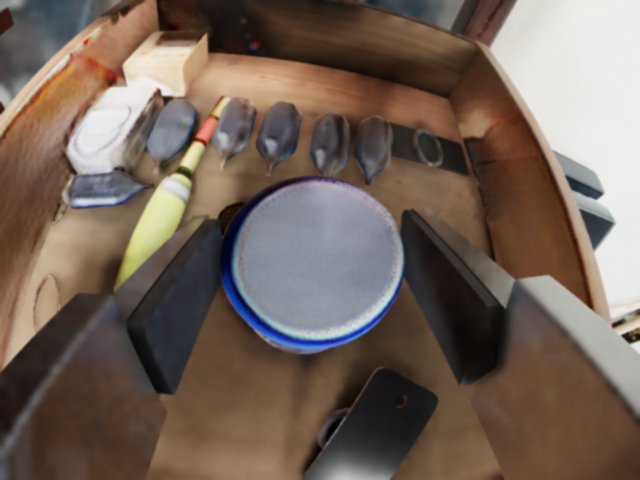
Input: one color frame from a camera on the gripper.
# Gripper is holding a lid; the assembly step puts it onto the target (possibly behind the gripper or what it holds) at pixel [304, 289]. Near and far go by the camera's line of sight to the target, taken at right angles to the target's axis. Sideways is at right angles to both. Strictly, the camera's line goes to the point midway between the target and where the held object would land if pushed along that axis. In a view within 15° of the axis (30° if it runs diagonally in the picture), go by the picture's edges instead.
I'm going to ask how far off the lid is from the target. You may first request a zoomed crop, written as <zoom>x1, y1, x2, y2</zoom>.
<zoom>230, 160, 490, 420</zoom>
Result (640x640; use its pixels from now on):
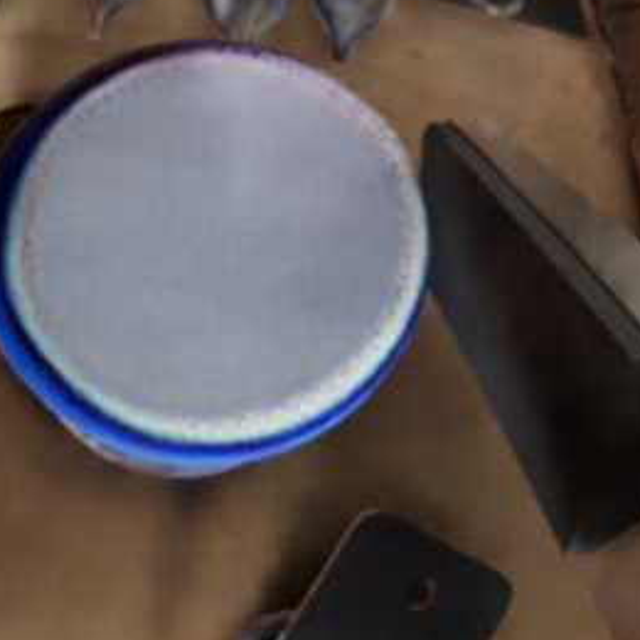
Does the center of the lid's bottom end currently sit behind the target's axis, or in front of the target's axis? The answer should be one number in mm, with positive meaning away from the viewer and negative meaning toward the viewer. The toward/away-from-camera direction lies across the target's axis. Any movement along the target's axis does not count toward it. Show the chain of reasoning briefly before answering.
Lower end at (202,244), target at (182,318)
Gap along the axis ≈ 31.7 mm
Pushed straight on, it lands at (165,335)
Its miss has a component of 22.4 px toward the viewer
Scale that way ≈ 6.57 px/mm
Offset = 22.4 / 6.57 = 3.4 mm
Final answer: -3.4
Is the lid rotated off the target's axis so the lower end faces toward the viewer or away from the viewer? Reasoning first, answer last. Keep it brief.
Lower end at (202,244)
10 mm back along its center line: (200,199)
If it were straight, that would be at (219,200)
The difference has a component of 6.1 px toward the viewer
At about 9.38 px/mm, that's 6.1 / 9.38 = 0.7 mm
Its rear end leans asin(0.7 / 10) = 4° that way, so its lower end points away from the viewer
Final answer: away
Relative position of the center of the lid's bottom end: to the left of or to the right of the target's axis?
left
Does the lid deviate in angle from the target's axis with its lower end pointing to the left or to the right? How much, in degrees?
right, 10 deg
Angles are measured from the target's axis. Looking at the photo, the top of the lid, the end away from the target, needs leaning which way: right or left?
right
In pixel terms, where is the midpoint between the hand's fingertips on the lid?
(200,199)
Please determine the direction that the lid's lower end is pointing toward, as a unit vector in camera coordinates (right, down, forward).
[-0.01, 0.47, 0.88]
